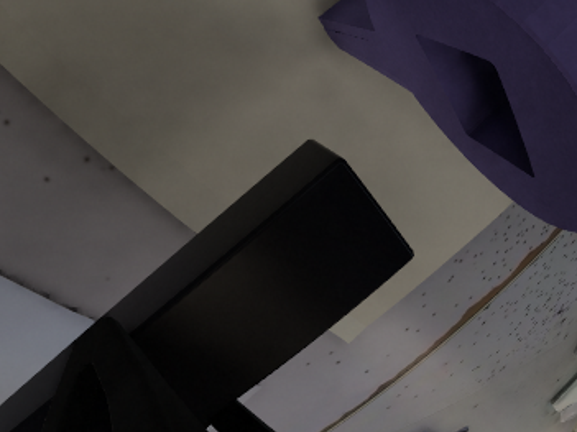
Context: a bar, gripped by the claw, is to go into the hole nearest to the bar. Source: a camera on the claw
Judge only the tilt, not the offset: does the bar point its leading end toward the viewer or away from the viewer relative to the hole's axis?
Away

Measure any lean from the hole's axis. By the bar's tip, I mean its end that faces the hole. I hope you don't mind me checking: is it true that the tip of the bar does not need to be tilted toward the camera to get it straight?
No

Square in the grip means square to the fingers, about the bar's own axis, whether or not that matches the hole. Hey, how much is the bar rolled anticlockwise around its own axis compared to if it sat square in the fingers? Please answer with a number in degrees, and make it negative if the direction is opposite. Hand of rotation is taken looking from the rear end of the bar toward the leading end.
15

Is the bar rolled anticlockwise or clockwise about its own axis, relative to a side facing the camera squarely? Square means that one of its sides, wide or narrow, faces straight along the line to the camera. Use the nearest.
Clockwise

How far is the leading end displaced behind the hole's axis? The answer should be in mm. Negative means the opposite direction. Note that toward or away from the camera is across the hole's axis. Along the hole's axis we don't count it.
15.8

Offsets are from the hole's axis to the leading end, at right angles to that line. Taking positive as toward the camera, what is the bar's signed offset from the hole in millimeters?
-15.8 mm

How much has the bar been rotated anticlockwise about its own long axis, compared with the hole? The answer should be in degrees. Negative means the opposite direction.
13

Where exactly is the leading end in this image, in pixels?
(363, 193)

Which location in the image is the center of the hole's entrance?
(477, 105)

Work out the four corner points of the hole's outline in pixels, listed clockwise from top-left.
(413, 33), (493, 62), (535, 179), (465, 134)

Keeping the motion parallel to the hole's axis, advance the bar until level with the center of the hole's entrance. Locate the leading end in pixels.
(456, 112)

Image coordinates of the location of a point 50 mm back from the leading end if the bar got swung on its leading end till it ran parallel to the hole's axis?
(220, 311)

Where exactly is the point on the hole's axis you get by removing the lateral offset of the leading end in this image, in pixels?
(372, 198)
